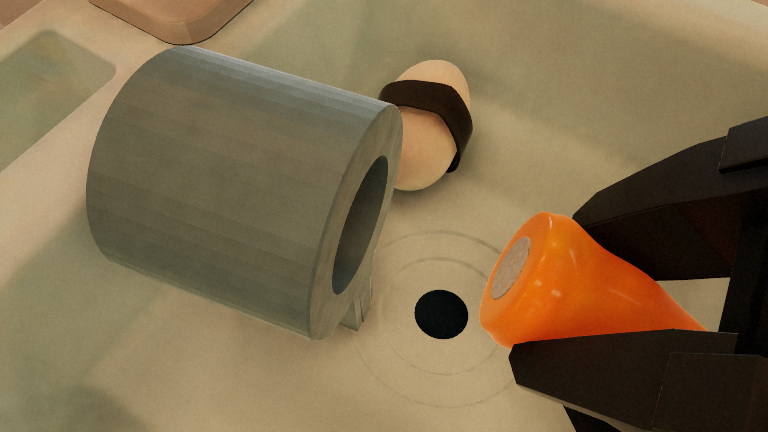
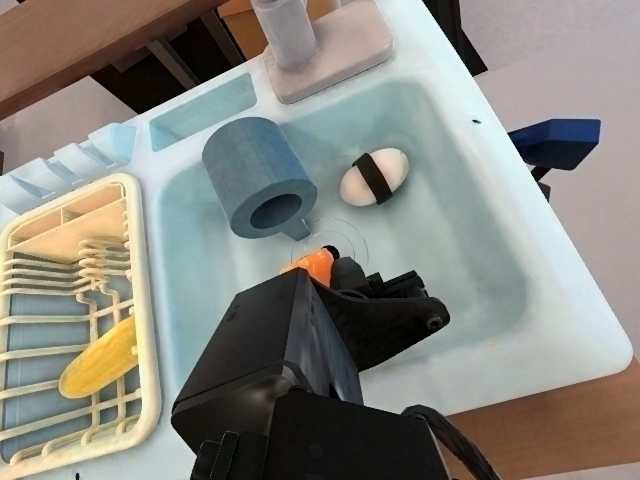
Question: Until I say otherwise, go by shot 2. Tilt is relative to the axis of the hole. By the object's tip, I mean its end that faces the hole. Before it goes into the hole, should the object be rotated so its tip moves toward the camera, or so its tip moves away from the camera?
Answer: It should be rotated so its tip moves away from the camera.

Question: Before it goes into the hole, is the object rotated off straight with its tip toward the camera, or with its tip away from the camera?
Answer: It's rotated with its tip toward the camera.

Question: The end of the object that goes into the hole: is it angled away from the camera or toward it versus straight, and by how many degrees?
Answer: Toward the camera, 16°

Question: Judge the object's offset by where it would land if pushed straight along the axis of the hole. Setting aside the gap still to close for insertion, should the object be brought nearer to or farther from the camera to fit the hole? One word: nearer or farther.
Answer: farther

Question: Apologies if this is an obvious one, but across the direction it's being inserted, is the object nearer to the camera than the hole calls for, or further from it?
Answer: nearer
